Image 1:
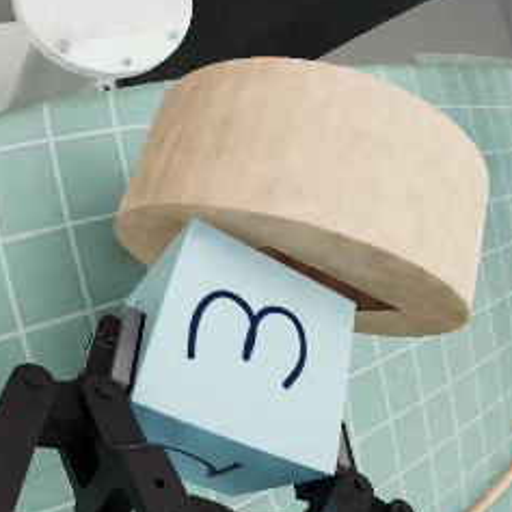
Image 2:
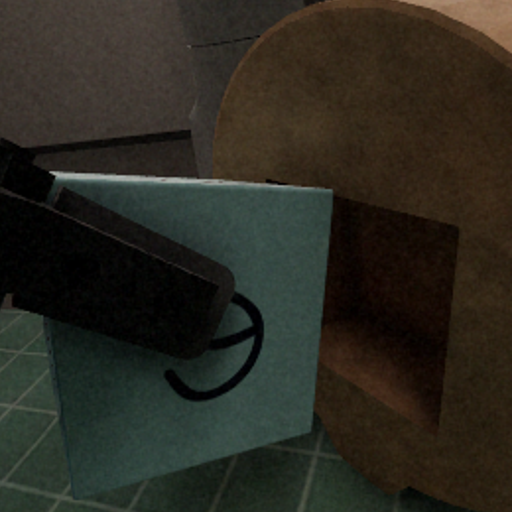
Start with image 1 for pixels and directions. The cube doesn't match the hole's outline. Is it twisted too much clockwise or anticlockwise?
anticlockwise
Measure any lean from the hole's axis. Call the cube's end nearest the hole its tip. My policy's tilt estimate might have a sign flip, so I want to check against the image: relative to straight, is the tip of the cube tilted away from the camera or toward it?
The tip is tilted away from the camera.
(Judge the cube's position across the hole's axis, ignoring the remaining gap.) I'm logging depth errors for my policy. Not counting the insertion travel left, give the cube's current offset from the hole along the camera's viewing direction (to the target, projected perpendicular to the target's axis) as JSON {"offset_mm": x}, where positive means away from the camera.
{"offset_mm": -15.3}
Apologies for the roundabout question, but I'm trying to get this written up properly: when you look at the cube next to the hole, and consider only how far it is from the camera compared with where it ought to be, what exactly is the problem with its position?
It's too close to the camera
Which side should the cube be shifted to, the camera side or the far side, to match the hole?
The far side, 15.3 mm.
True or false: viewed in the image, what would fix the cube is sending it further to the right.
True
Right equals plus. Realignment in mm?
20.1 mm
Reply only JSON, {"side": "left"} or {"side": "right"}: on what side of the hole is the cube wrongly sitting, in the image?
{"side": "left"}
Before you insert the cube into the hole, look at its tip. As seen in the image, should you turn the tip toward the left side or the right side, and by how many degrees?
The right side, 2.1 degrees
